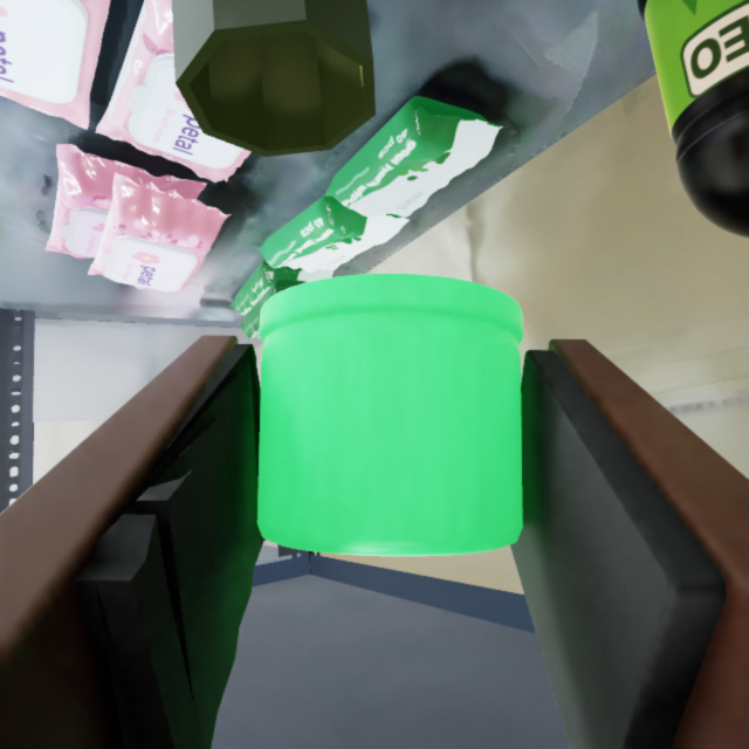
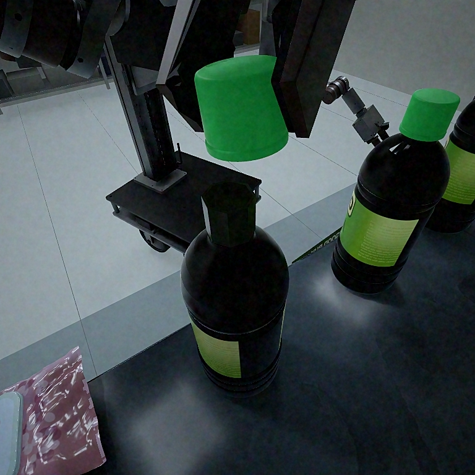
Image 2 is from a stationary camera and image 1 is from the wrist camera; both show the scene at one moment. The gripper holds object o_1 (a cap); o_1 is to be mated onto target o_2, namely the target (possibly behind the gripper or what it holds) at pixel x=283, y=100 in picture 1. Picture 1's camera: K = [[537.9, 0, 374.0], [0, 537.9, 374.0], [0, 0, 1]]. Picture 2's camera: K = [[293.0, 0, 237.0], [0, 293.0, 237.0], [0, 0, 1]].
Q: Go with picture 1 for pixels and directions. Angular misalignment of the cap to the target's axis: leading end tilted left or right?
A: Right

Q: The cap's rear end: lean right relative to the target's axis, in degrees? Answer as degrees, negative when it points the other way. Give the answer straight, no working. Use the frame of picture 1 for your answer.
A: -7

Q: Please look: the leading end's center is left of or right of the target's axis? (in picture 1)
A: Right

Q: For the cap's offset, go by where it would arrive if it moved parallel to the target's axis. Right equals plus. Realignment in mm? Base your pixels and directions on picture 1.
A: -10 mm

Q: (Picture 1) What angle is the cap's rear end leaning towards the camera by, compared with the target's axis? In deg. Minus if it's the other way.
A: 1

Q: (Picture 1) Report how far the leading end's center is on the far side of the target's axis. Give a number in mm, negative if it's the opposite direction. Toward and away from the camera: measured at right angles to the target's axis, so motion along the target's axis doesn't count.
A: 1

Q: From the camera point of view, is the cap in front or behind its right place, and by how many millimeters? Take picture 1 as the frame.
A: Behind, 1 mm
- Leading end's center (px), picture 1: x=390, y=319
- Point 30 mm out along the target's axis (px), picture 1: x=302, y=334
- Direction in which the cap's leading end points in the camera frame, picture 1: [0.01, -0.98, 0.18]
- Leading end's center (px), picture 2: x=247, y=142
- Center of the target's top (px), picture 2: x=228, y=195
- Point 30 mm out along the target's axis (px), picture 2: x=223, y=132
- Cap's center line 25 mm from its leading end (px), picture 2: x=237, y=66
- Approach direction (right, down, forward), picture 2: [0.04, 0.69, 0.72]
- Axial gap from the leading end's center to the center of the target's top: 29 mm
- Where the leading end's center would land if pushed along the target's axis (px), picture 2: x=247, y=203
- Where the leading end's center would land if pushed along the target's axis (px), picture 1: x=365, y=101
